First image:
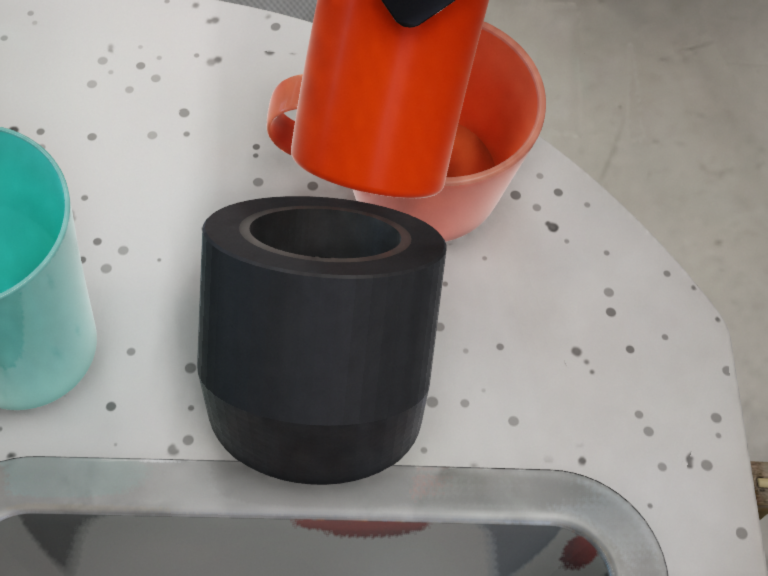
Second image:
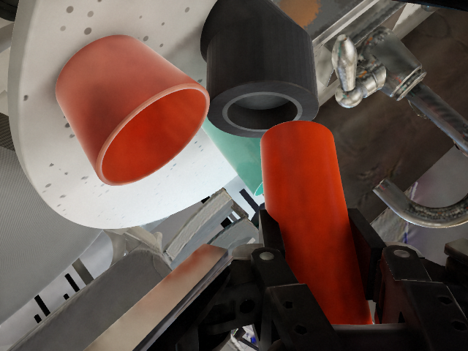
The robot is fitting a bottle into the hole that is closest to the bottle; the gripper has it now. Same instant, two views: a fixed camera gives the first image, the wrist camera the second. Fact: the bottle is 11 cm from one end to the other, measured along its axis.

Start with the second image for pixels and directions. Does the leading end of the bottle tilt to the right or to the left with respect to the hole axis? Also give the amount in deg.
0 deg
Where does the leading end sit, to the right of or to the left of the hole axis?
right
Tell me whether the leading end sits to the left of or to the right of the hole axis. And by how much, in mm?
right, 15.9 mm
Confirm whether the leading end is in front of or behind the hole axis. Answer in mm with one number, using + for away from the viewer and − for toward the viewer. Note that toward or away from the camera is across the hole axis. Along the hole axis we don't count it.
-6.1
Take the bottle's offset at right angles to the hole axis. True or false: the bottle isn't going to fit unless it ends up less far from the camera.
False
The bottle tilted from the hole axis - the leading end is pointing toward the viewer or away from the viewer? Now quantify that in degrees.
away, 8 deg
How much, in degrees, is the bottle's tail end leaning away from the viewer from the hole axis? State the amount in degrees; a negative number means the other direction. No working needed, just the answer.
-8
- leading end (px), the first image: (366, 174)
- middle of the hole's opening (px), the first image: (325, 231)
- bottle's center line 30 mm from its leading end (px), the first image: (398, 36)
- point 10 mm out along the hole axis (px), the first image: (329, 191)
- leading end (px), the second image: (296, 140)
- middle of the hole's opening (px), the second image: (262, 113)
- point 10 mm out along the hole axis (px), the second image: (262, 131)
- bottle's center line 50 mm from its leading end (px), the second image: (303, 241)
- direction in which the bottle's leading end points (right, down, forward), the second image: [0.01, -0.88, 0.47]
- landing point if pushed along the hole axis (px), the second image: (293, 105)
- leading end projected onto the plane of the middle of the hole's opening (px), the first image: (358, 256)
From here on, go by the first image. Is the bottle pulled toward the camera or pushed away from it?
pulled
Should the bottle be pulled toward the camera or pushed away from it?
pushed
